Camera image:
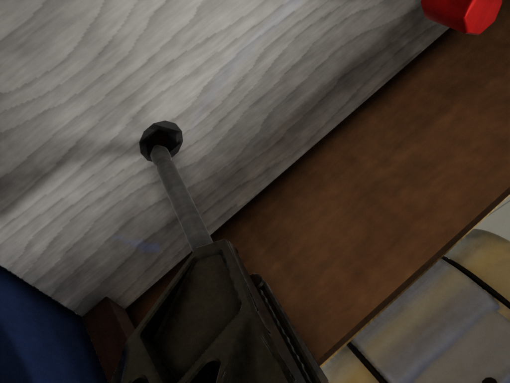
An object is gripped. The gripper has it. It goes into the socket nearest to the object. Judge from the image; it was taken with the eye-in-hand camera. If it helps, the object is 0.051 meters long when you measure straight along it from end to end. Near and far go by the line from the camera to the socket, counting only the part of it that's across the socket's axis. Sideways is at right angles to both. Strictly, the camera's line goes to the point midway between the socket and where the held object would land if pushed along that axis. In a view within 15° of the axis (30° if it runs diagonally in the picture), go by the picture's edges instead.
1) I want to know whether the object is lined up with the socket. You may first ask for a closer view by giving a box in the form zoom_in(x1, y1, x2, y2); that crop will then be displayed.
zoom_in(110, 110, 250, 250)
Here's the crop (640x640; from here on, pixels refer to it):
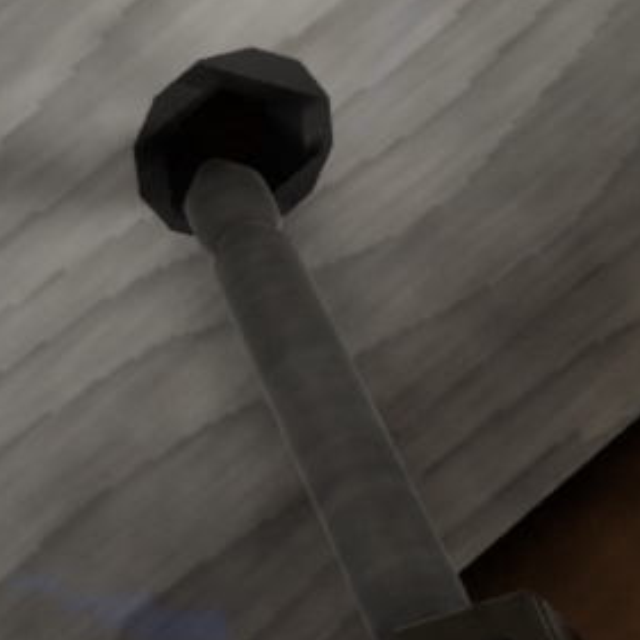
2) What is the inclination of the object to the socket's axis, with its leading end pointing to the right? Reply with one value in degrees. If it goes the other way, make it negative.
9
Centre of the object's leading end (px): (212, 170)
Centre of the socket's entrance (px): (235, 146)
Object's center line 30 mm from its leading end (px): (402, 580)
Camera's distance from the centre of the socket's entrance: 12.5 cm
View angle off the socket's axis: 34°
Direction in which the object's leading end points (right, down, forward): [-0.38, -0.59, 0.71]
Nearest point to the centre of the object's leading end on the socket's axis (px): (243, 155)
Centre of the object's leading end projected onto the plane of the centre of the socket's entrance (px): (205, 161)
